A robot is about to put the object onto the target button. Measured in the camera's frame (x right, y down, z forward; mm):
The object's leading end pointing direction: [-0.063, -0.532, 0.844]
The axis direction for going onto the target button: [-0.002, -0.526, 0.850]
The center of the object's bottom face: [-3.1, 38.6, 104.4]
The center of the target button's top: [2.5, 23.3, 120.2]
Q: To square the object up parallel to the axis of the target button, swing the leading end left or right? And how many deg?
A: right, 3.5°
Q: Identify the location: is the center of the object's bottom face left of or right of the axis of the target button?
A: left
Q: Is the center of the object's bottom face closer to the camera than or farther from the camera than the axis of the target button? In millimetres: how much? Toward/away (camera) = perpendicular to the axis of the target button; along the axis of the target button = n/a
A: farther, 4.7 mm
